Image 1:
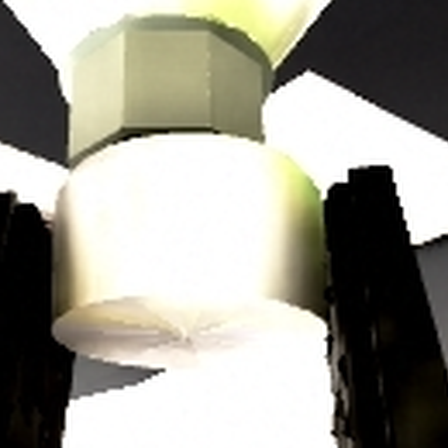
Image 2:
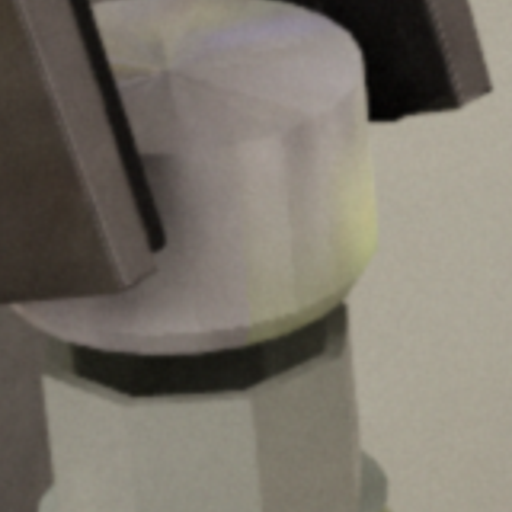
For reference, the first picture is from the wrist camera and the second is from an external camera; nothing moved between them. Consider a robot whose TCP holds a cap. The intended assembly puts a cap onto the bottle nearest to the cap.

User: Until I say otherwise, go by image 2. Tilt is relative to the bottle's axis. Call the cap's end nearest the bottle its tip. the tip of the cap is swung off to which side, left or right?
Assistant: left
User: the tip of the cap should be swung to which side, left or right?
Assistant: right
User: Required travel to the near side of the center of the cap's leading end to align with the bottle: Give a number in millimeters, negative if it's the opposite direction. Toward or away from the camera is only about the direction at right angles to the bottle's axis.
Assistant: 4.1
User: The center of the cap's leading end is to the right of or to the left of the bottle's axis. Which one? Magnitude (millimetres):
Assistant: left, 0.4 mm
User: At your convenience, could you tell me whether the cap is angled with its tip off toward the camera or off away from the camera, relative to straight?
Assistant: Away
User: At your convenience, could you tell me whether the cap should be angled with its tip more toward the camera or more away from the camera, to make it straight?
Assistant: Toward
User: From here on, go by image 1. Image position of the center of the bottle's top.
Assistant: x=167, y=178
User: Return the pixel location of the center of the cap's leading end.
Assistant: x=188, y=190
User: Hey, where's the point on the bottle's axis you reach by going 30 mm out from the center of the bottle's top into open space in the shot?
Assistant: x=167, y=442
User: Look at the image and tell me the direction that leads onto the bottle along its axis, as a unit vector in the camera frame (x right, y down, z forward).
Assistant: [0.01, -0.89, 0.45]
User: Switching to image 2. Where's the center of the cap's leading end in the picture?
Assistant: x=182, y=273
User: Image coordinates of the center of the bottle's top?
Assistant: x=194, y=337
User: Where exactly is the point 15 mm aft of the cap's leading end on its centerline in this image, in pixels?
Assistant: x=169, y=88
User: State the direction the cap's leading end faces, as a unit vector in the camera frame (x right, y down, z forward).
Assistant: [0.11, 0.90, 0.43]
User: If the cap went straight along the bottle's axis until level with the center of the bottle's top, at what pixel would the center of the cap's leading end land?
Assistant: x=186, y=315
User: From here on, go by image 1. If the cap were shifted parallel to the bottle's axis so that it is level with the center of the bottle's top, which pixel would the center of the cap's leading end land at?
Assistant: x=188, y=163
